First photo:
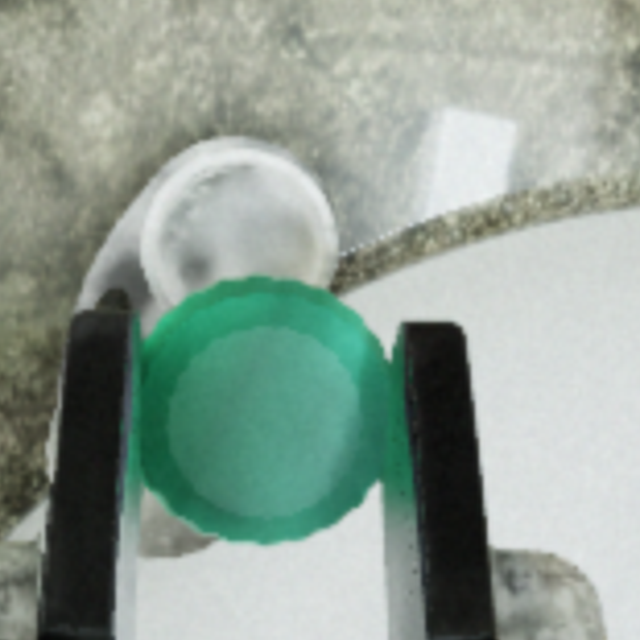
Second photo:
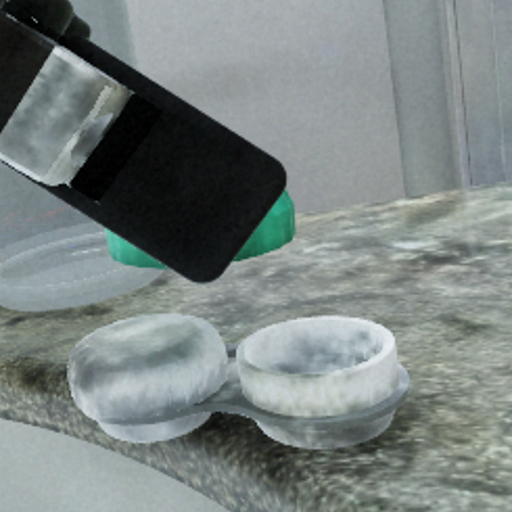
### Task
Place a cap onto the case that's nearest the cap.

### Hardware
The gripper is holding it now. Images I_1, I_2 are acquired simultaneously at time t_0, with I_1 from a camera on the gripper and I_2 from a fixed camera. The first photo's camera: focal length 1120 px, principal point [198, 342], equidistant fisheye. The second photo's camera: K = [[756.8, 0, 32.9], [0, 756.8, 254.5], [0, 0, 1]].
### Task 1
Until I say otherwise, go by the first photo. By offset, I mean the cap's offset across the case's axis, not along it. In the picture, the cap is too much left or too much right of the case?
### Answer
Too much right
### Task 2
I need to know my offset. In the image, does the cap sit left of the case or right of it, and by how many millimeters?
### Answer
Right of it, 2 mm
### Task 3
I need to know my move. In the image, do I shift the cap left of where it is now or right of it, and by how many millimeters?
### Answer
Left of it, 2 mm
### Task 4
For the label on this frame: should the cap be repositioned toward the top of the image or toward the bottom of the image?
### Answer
Top
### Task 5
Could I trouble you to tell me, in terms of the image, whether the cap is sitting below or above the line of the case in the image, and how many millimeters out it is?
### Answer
Below, 16 mm
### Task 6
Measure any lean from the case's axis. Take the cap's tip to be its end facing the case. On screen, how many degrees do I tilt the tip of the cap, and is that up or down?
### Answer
3°, up
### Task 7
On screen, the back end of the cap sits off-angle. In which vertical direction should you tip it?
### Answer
Down
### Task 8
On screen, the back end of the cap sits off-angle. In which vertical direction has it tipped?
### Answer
Up
